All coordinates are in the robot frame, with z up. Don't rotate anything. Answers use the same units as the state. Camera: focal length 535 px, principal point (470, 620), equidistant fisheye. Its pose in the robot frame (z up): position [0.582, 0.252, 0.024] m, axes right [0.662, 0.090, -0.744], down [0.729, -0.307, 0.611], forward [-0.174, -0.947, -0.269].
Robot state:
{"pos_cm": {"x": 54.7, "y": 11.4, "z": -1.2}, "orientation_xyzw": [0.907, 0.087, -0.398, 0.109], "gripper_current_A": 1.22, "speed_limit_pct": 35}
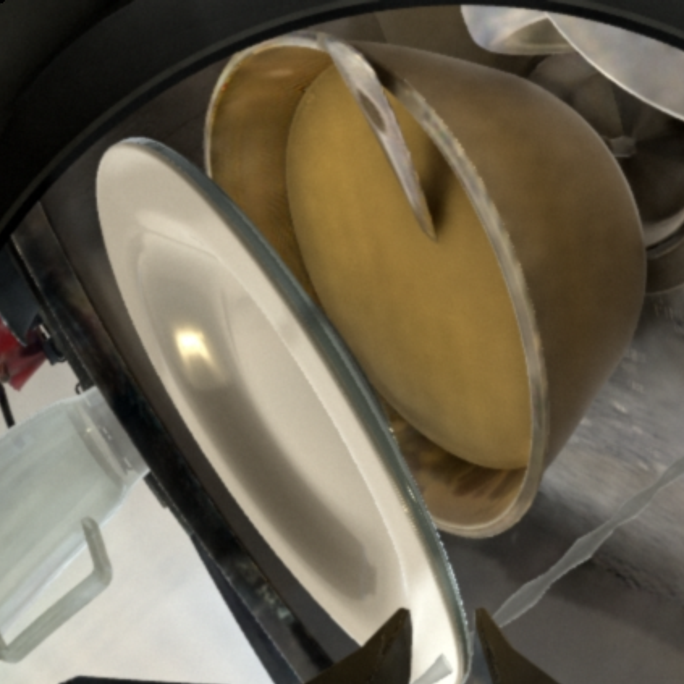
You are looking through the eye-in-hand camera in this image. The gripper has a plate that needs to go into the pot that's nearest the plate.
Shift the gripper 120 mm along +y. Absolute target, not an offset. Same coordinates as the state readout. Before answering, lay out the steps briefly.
Now at {"x": 54.7, "y": 11.4, "z": -1.2}
Move by {"x": 0.0, "y": 12.0, "z": 0.0}
x: 54.7 + 0.0 = 54.7
y: 11.4 + 12.0 = 23.4
z: -1.2 + 0.0 = -1.2
=> {"x": 54.7, "y": 23.4, "z": -1.2}
